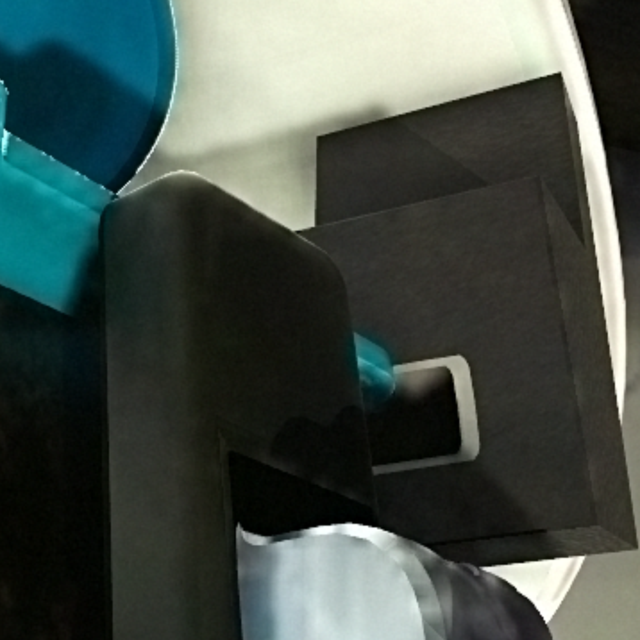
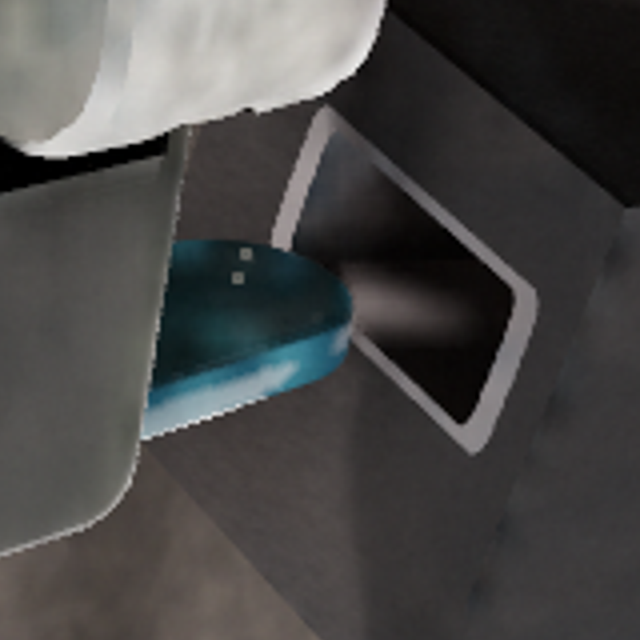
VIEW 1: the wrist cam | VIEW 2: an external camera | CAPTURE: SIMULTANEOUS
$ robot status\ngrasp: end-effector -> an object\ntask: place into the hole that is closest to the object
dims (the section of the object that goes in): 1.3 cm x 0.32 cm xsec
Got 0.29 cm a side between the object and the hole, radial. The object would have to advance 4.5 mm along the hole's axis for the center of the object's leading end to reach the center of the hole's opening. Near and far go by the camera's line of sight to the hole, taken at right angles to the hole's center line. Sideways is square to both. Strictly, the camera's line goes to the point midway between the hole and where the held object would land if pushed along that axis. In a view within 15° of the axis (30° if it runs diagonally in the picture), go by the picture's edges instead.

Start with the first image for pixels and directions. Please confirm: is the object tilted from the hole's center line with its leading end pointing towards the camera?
yes

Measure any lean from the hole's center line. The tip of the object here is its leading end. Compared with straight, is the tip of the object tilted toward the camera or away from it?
The tip is tilted 13.4° toward the camera.

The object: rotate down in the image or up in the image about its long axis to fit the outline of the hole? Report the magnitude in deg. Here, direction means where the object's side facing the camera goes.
7.3° down

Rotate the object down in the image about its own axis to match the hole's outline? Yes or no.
yes

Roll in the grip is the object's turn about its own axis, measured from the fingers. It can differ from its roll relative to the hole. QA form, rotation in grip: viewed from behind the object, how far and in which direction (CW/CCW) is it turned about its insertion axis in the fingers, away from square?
2.1° CCW

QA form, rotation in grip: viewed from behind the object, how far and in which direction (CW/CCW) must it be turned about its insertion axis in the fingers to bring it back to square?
2.1° CW
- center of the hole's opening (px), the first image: [367, 422]
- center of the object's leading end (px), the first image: [361, 400]
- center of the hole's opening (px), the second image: [397, 275]
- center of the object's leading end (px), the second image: [317, 285]
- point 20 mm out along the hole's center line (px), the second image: [104, 282]
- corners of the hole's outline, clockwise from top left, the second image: [331, 124], [521, 295], [466, 434], [283, 258]
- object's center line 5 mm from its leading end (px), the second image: [253, 306]
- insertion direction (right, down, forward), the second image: [0.82, -0.01, 0.57]
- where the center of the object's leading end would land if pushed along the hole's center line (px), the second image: [379, 284]
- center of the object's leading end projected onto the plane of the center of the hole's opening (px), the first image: [376, 409]

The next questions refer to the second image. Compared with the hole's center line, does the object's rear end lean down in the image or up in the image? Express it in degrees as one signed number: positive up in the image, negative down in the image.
-11.9

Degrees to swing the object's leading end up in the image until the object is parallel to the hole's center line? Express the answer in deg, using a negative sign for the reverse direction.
-11.9
